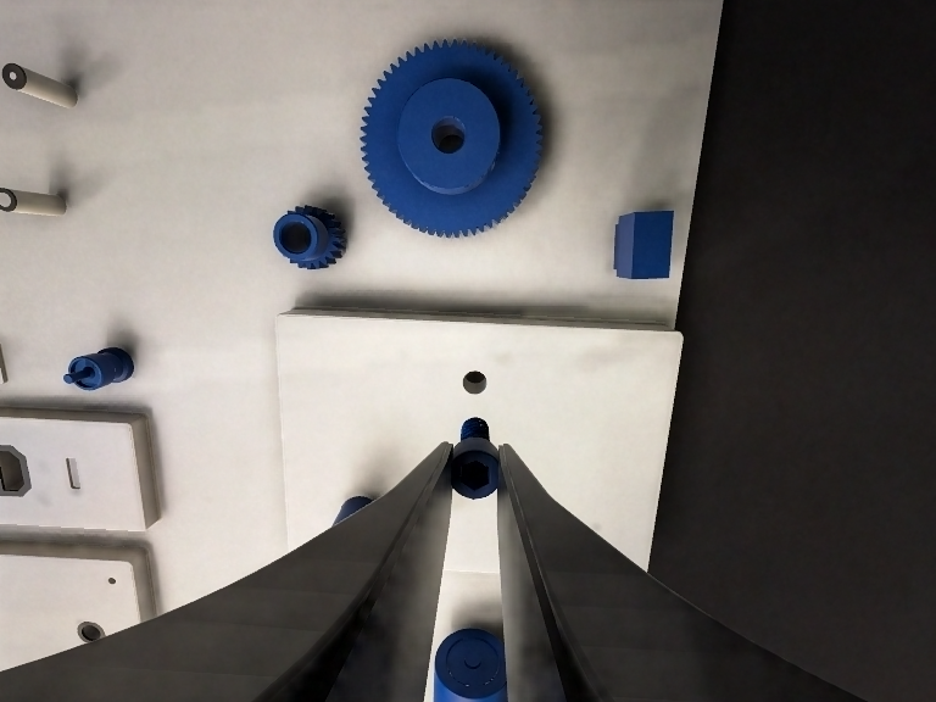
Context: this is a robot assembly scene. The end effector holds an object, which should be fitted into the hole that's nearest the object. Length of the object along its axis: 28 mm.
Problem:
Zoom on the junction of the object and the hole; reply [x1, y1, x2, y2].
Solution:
[410, 340, 550, 480]
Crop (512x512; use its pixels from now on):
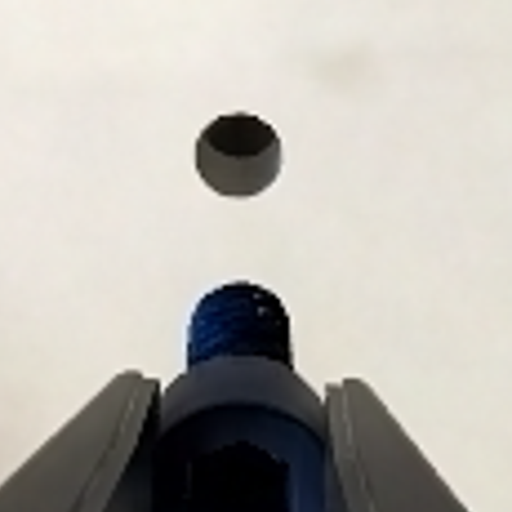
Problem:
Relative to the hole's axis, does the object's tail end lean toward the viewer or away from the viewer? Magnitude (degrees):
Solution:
1° toward
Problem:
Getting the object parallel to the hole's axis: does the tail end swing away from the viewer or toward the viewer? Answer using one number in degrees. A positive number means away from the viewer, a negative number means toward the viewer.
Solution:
1
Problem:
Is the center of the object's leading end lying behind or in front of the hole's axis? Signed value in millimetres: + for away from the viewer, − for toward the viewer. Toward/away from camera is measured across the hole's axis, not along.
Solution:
4.4
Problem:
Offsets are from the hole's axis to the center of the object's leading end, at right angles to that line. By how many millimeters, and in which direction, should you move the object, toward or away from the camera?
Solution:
4.4 mm toward the camera
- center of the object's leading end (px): (239, 326)
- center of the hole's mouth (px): (238, 155)
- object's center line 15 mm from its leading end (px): (239, 405)
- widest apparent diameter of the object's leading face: 102 px
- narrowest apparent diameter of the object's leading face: 94 px
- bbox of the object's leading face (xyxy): [188, 278, 290, 374]
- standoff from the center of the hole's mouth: 33.9 mm
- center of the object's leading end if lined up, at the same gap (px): (234, 275)
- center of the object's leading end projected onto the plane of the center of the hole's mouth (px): (243, 196)
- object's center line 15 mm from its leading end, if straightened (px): (237, 407)
